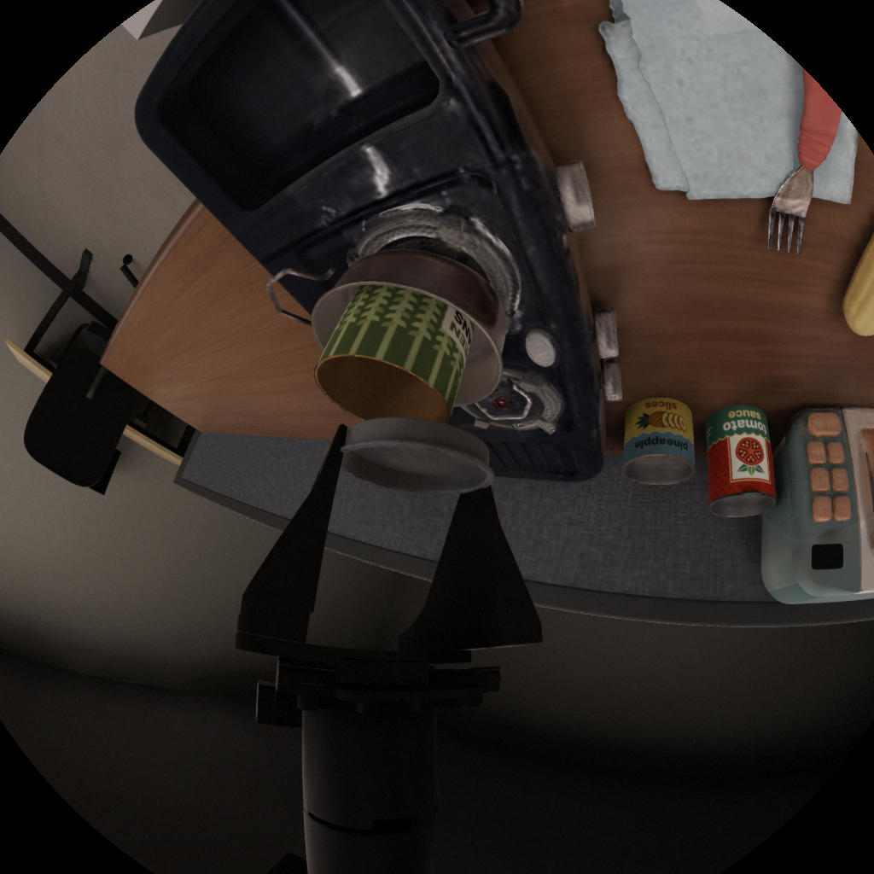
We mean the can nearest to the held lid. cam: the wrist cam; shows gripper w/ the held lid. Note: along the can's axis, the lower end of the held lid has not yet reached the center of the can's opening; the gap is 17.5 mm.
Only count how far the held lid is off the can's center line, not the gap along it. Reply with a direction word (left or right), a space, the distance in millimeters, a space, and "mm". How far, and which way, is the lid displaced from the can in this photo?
right 21 mm

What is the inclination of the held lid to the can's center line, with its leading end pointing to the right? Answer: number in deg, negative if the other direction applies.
-9

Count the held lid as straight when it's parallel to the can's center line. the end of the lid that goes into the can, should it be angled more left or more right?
right
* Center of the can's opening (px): (380, 399)
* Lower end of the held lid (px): (416, 448)
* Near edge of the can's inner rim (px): (388, 363)
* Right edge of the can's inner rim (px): (445, 422)
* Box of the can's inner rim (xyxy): [317, 356, 447, 432]
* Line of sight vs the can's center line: 65°
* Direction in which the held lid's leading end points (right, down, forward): [0.11, -0.92, 0.38]
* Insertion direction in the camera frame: [0.27, -0.88, 0.38]
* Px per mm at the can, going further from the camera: 1.0
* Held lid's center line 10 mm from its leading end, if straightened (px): (409, 471)
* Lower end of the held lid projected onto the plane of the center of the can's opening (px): (428, 411)
